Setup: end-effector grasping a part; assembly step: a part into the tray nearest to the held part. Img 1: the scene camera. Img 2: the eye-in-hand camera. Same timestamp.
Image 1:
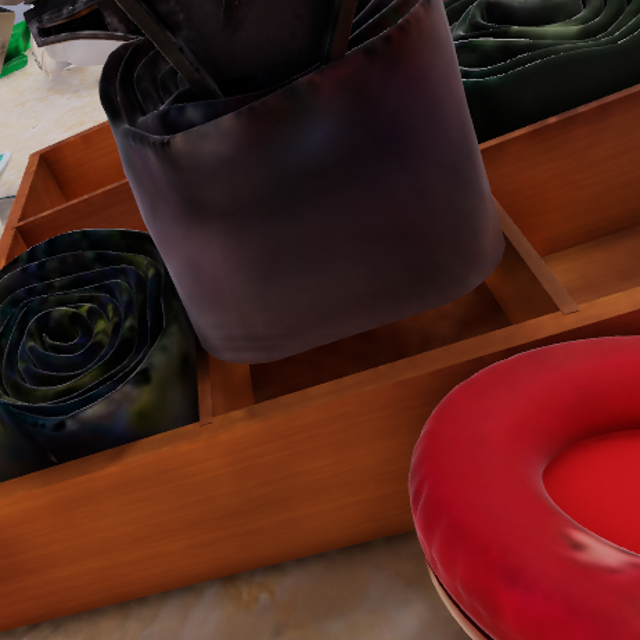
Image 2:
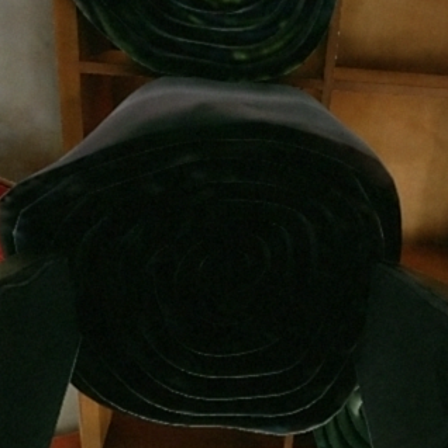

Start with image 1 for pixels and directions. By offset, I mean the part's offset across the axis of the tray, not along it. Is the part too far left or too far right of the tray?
left
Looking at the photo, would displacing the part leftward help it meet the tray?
No
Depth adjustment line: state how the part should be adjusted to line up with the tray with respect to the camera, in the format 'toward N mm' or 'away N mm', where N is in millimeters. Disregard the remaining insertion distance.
toward 8.0 mm
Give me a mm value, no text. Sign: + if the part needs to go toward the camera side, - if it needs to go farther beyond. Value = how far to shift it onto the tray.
8.0
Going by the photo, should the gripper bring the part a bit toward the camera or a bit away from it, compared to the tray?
A bit toward the camera, 8.0 mm.
